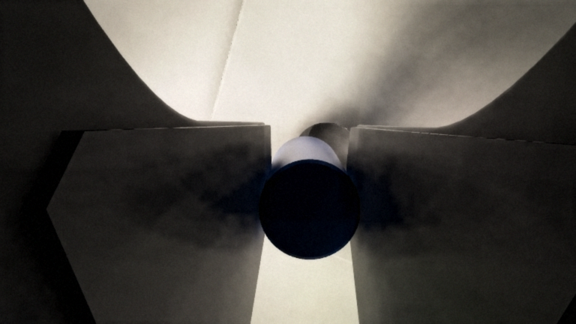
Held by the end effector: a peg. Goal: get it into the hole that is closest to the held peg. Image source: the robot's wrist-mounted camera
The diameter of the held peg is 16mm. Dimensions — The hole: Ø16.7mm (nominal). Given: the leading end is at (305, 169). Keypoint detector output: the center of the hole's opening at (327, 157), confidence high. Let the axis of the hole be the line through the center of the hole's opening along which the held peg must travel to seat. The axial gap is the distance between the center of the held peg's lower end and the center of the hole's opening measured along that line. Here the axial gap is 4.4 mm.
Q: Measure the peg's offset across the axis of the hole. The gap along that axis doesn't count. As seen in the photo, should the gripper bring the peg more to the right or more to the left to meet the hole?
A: It should bring it more to the right.

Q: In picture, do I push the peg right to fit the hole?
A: Yes

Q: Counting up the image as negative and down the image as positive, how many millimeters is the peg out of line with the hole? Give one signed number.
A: +2 mm

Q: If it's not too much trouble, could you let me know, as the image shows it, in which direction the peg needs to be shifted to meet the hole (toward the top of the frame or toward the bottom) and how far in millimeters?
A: Toward the top of the frame, 2 mm

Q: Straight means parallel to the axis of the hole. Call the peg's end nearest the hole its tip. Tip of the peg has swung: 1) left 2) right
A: 1

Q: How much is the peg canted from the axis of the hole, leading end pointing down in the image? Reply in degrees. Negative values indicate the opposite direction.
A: +6

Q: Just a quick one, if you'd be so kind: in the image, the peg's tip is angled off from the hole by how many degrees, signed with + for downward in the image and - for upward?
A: +6°
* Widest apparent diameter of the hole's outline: 70 px
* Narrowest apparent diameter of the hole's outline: 66 px
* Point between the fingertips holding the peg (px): (305, 144)
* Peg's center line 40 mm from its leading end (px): (308, 200)
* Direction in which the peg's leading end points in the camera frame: [0.02, -0.12, 0.99]
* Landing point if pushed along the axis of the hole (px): (309, 165)
